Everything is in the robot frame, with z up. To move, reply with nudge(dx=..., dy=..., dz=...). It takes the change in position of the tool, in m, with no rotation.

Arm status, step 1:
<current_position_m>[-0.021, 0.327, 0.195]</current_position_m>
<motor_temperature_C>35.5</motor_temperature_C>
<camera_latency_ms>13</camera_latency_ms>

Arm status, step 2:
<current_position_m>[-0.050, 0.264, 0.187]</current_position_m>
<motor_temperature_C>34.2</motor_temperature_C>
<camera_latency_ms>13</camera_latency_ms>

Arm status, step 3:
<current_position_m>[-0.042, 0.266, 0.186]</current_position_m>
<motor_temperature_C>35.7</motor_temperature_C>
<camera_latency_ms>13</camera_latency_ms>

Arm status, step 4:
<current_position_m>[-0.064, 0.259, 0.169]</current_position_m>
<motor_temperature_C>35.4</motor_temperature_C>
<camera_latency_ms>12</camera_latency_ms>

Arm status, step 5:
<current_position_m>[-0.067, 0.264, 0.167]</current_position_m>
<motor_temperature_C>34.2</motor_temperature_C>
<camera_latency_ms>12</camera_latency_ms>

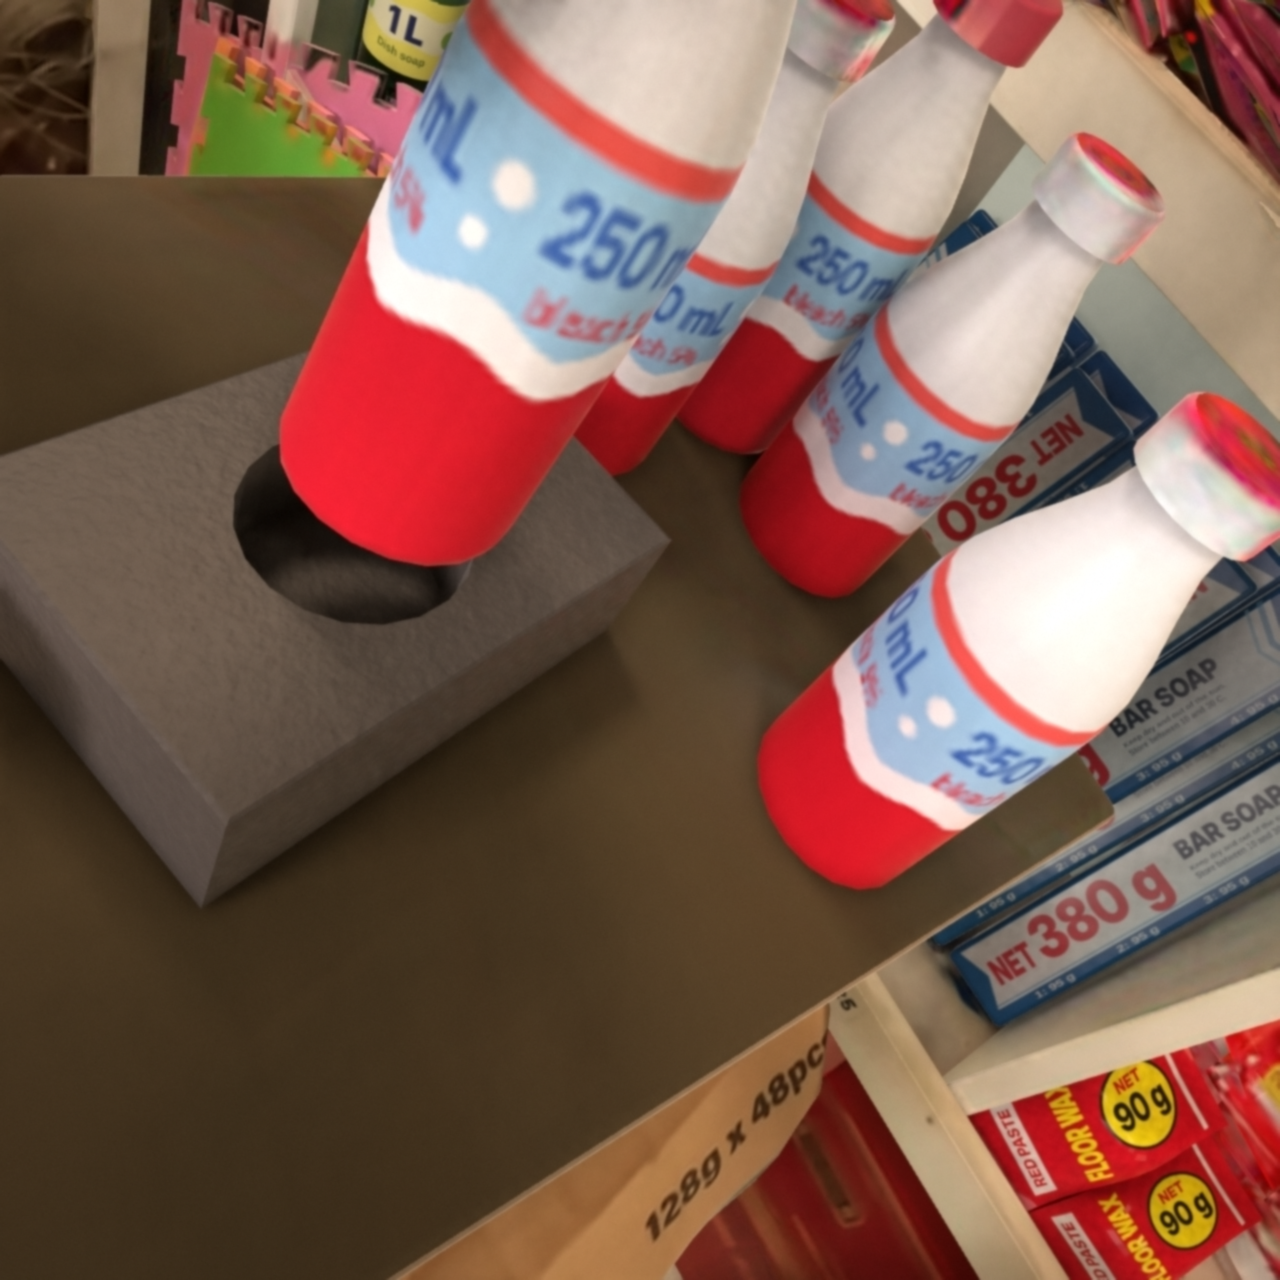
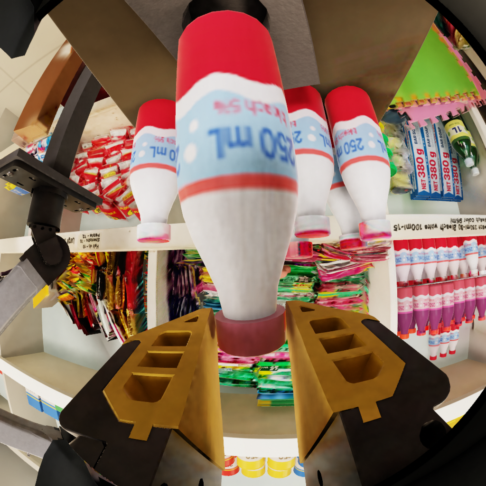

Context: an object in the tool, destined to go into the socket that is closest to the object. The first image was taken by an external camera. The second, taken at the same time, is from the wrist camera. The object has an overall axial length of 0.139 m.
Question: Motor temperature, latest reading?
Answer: 34.2 C
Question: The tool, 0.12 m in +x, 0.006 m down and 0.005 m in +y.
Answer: nudge(dx=0.120, dy=0.005, dz=-0.006)
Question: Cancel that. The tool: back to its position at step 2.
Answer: nudge(dx=0.017, dy=0.000, dz=0.020)
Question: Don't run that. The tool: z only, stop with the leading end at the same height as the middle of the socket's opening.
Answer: nudge(dx=0.000, dy=0.000, dz=-0.013)
